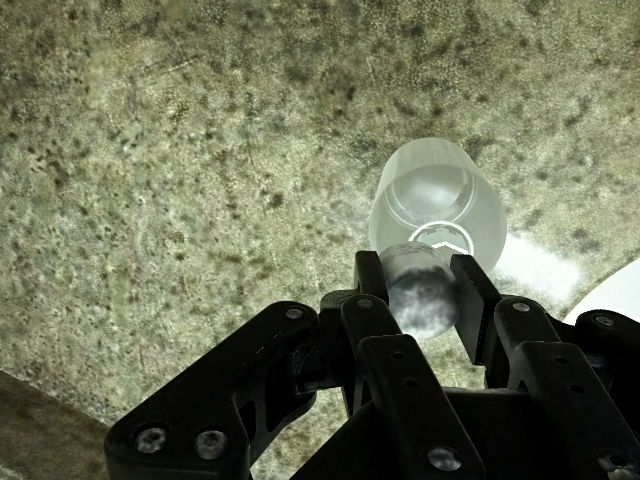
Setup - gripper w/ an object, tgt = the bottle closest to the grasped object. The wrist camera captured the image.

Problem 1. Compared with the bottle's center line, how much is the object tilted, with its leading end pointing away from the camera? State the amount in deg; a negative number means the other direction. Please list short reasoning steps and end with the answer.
Leading end at (409, 277)
20 mm back along its center line: (418, 304)
If it were straight, that would be at (408, 300)
The difference has a component of 4.0 px away from the camera
At about 2.83 px/mm, that's 4.0 / 2.83 = 1.4 mm
Its rear end leans asin(1.4 / 20) = 4° that way, so its leading end points toward the camera
So: -4
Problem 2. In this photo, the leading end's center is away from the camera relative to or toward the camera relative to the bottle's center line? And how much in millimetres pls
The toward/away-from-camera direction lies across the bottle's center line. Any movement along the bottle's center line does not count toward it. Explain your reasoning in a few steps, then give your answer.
Leading end at (409, 277), bottle at (442, 270)
Gap along the axis ≈ 10.1 mm
Pushed straight on, it lands at (409, 267)
Its miss has a component of 4.8 px toward the camera
Scale that way ≈ 2.46 px/mm
Offset = 4.8 / 2.46 = 2.0 mm
So: toward, 2.0 mm
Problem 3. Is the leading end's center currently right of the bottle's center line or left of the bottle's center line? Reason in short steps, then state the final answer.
Leading end at (409, 277), bottle at (442, 270)
Gap along the axis ≈ 10.1 mm
Pushed straight on, it lands at (409, 267)
Its miss has a component of 33.2 px left
Scale that way ≈ 2.69 px/mm
Offset = 33.2 / 2.69 = 12.3 mm
So: left
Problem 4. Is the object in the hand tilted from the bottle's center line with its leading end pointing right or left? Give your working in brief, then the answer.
Leading end at (409, 277)
20 mm back along its center line: (418, 304)
If it were straight, that would be at (408, 300)
The difference has a component of 9.9 px right
At about 3.14 px/mm, that's 9.9 / 3.14 = 3.2 mm
Its rear end leans asin(3.2 / 20) = 9° that way, so its leading end points left
So: left
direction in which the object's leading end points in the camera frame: [0.01, -0.35, 0.94]
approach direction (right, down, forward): [0.18, -0.30, 0.94]
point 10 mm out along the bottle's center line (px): (444, 280)
